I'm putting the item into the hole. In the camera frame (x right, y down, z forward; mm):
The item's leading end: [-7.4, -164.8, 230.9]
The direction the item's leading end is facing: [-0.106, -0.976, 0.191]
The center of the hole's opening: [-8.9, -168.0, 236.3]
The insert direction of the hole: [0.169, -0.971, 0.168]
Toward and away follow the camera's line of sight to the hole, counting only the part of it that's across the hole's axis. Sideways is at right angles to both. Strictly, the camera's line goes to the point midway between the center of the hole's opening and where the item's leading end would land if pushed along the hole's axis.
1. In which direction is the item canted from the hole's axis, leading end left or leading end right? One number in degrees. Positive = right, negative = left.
-15.2

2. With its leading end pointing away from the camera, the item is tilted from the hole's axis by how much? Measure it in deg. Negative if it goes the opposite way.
4.6

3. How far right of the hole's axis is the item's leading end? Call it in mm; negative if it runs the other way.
1

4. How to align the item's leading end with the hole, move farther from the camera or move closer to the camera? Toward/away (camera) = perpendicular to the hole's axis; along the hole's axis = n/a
farther
